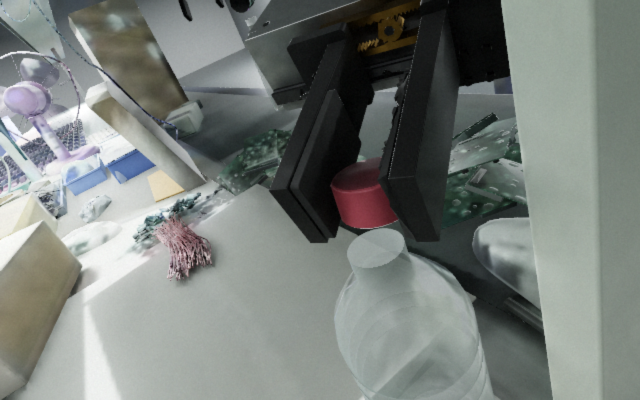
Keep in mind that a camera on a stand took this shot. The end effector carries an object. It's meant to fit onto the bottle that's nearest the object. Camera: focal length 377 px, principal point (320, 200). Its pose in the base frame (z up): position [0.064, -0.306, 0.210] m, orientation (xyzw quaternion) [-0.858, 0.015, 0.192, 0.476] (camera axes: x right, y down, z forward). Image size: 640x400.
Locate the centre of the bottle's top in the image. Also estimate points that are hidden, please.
(375, 246)

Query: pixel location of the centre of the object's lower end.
(377, 209)

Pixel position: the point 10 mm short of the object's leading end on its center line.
(370, 183)

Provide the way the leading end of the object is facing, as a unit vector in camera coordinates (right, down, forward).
[0.31, 0.86, 0.41]

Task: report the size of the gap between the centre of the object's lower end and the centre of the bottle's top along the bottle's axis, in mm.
18.3 mm

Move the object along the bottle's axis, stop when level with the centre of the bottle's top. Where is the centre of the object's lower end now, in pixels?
(391, 250)

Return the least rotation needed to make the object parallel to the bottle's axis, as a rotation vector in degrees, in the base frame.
[5, -1, 0]

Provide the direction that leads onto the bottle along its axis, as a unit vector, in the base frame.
[0.00, 0.00, -1.00]

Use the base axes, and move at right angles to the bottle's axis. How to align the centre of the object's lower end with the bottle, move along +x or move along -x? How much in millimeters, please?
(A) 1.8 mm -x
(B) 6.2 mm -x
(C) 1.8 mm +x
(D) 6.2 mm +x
B

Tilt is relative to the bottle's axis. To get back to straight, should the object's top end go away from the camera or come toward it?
Toward

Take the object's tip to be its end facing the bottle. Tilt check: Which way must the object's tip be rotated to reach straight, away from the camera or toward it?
The tip must be rotated 4.5° away from the camera.

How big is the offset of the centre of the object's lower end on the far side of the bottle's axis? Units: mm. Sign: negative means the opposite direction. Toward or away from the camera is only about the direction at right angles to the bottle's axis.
-4.7

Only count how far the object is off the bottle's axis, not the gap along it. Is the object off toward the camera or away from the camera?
toward the camera

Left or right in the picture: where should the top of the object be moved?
Left

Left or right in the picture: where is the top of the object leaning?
Right
